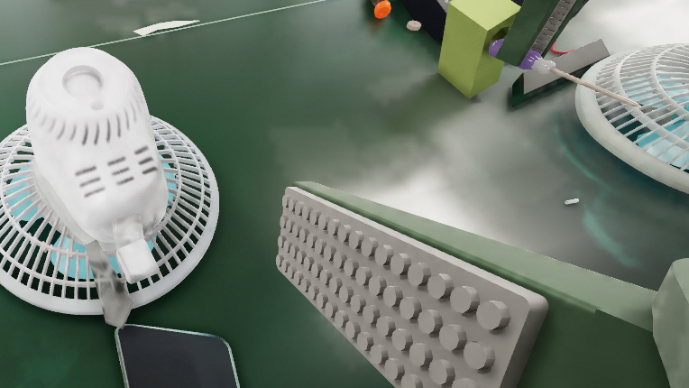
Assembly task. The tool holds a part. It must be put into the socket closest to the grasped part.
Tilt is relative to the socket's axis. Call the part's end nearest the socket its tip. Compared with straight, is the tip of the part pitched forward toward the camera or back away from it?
The tip is pitched back away from the camera.
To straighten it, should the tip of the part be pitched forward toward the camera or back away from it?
The tip should be pitched forward toward the camera.
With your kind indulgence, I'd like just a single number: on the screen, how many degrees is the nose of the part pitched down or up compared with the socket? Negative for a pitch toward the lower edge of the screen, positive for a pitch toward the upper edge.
-9°
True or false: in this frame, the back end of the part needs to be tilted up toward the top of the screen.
False
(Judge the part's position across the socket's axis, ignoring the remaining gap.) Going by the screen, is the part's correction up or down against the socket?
The correction is up on the screen.
